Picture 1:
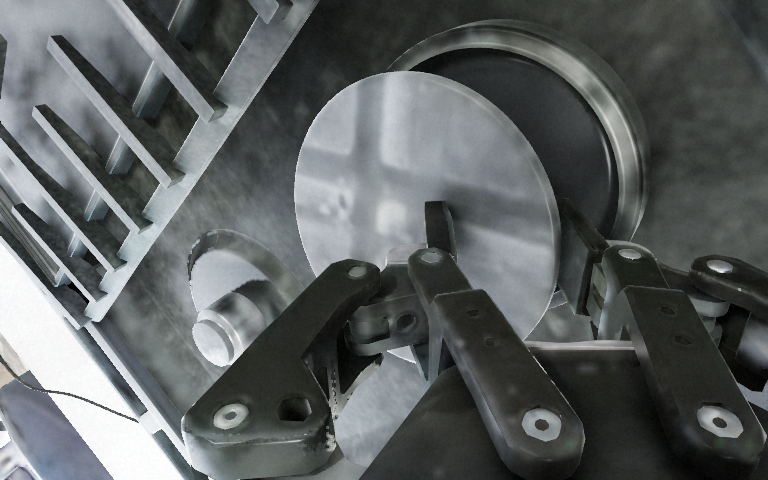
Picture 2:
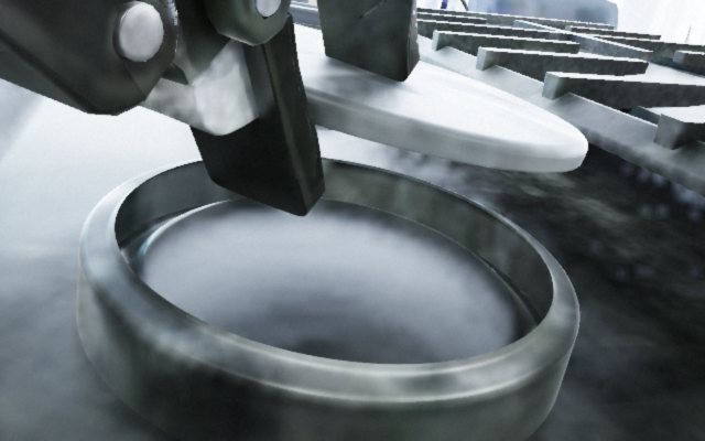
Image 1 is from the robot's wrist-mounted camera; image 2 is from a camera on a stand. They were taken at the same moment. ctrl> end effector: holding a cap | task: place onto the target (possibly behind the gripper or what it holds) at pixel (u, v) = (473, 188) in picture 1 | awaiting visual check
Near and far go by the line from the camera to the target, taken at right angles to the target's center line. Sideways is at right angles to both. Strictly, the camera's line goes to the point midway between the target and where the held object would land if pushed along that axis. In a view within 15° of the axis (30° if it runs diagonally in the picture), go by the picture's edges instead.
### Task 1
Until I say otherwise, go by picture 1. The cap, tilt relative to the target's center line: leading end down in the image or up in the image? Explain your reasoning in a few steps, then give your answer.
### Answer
Leading end at (411, 228)
10 mm back along its center line: (395, 237)
If it were straight, that would be at (397, 239)
The difference has a component of 3.1 px up in the image
At about 2.8 px/mm, that's 3.1 / 2.8 = 1.1 mm
Its back end leans asin(1.1 / 10) = 6° that way, so its leading end points down in the image
Answer: Down

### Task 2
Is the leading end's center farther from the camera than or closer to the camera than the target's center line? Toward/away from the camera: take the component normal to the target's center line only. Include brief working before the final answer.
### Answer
Picture 1: leading end at (411, 228), target at (473, 188)
Picture 2: leading end at (362, 87), target at (339, 228)
Let g be the gap along the axis, d the offset away from picture 1's camera, and s the offset downward in picture 1
s ≈ -3.8 mm
In picture 1 it looks 26.8 mm out along the axis: 0.51 g + 0.86 d + 0.02 s = 26.8
In picture 2 it looks 36.3 mm out along the axis: 0.91 g + 0.38 d - 0.16 s = 36.3
Solving: g = 34.8 mm, d = 10.6 mm
Answer: Farther

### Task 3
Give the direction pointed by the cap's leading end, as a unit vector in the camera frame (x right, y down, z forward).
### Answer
[0.59, -0.32, 0.74]

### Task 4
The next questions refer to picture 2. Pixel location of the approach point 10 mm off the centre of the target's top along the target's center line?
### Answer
(345, 193)

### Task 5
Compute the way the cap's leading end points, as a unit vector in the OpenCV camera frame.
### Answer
[-0.27, 0.89, 0.37]

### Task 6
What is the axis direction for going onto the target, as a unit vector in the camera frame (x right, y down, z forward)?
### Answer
[-0.17, 0.90, 0.40]

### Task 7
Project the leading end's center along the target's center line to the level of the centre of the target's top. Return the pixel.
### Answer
(340, 211)

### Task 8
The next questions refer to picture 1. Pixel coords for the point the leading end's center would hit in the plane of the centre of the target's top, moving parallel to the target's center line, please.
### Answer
(450, 196)

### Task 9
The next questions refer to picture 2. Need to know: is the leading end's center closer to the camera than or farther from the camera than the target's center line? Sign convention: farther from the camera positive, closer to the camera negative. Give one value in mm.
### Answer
11.4

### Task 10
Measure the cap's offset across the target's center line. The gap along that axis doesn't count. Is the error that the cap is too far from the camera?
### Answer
Yes
